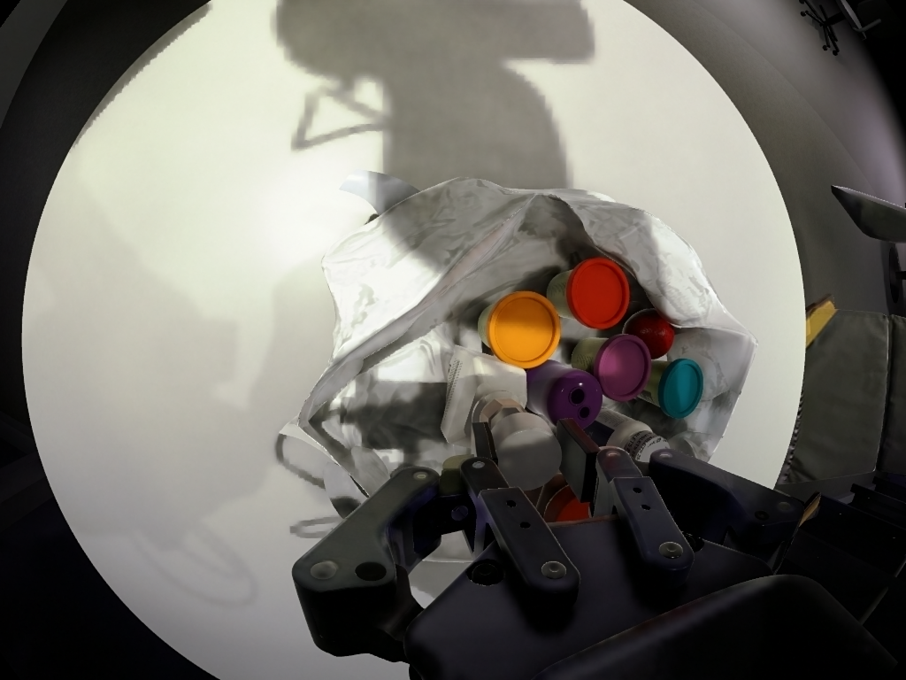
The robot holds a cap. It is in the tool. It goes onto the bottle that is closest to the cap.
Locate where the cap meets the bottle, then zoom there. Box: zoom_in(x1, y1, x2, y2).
zoom_in(470, 360, 590, 480)
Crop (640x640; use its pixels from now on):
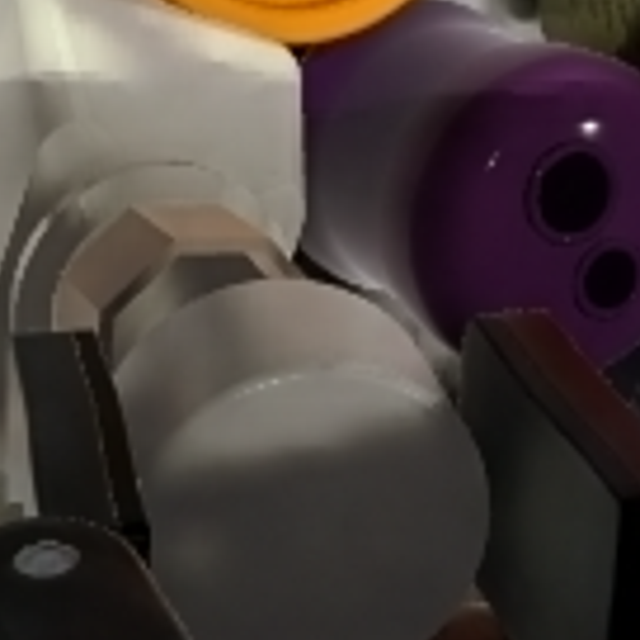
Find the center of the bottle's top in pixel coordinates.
(214, 359)
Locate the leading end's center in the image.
(267, 444)
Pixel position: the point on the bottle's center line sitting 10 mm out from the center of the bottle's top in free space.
(250, 392)
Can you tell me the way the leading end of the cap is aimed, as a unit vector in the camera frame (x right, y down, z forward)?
[-0.02, -0.16, 0.99]
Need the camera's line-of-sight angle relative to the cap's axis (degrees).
27
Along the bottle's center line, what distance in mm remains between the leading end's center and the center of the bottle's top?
20 mm
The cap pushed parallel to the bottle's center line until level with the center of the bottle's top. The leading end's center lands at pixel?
(194, 375)
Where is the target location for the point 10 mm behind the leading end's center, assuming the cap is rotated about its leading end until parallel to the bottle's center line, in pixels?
(310, 485)
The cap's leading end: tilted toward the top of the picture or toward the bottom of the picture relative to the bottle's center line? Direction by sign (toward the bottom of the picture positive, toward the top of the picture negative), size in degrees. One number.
-5
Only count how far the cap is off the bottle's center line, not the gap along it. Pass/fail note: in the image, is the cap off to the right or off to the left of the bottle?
Off to the left
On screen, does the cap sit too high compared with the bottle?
No
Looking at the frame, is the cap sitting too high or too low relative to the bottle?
Too low
